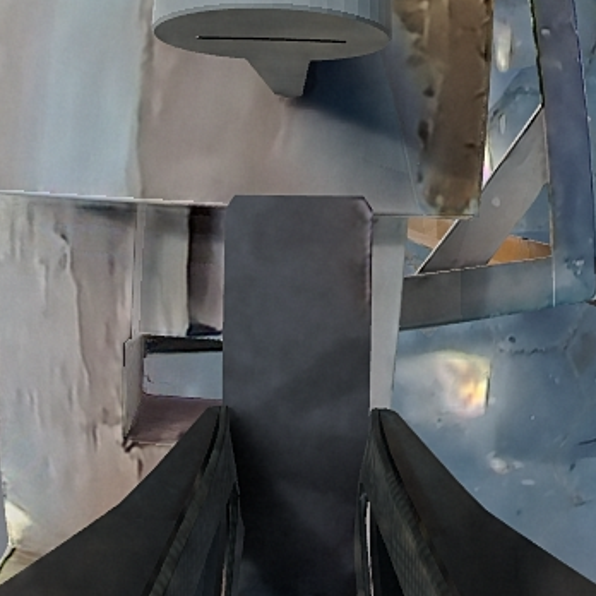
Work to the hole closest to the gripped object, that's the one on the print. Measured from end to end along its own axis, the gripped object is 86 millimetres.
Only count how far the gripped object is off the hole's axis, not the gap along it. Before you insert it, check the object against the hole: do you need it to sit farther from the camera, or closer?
Farther
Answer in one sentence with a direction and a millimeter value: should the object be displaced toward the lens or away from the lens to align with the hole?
It should be displaced 5.0 mm away from the lens.
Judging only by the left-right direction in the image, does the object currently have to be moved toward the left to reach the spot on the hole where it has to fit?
Yes
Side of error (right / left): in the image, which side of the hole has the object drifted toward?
Right
